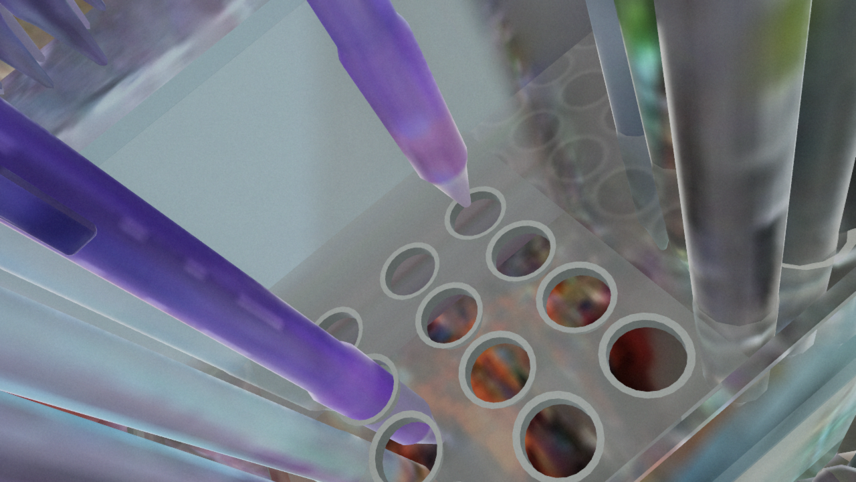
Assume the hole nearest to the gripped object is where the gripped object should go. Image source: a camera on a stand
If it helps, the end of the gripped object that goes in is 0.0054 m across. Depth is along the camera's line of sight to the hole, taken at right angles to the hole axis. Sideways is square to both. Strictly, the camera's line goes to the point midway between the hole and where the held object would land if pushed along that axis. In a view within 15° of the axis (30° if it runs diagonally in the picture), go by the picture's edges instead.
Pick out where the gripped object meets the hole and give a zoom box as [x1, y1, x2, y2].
[350, 70, 550, 270]
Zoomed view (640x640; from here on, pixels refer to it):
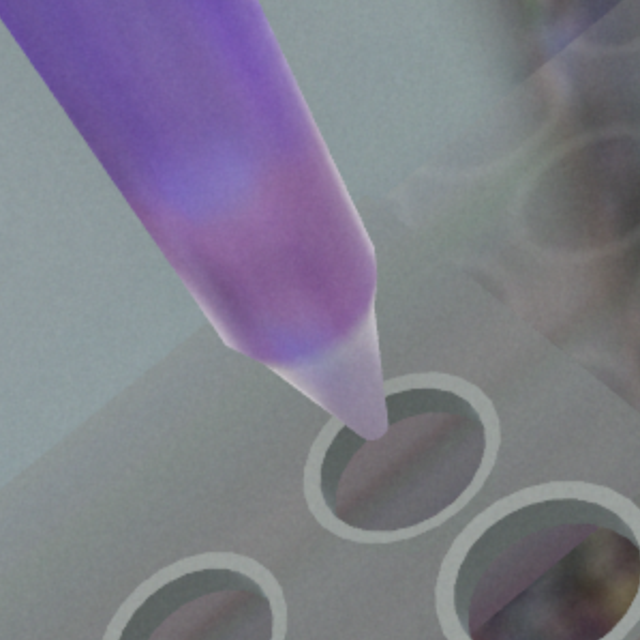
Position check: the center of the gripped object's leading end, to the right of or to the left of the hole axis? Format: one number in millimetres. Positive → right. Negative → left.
-0.5
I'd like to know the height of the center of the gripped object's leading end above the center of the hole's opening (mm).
1.1
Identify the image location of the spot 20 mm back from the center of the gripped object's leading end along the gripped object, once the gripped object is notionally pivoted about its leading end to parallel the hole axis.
(251, 227)
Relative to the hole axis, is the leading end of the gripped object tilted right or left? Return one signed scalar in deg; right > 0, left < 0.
-1
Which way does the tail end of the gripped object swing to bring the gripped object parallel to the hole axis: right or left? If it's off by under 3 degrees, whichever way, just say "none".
none
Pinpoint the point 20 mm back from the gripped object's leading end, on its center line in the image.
(267, 243)
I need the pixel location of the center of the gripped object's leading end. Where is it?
(378, 435)
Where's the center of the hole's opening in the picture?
(399, 455)
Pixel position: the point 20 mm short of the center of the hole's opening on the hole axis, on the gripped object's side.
(274, 248)
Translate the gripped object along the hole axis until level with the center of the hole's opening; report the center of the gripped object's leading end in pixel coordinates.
(384, 445)
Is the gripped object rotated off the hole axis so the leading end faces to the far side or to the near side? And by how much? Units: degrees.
5 degrees to the far side
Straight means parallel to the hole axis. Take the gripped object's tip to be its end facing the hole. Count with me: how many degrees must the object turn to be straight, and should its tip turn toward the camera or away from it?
5 degrees, toward the camera.
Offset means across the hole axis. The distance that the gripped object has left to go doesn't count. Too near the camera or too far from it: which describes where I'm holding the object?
Too far from it.
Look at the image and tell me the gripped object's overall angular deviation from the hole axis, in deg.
6
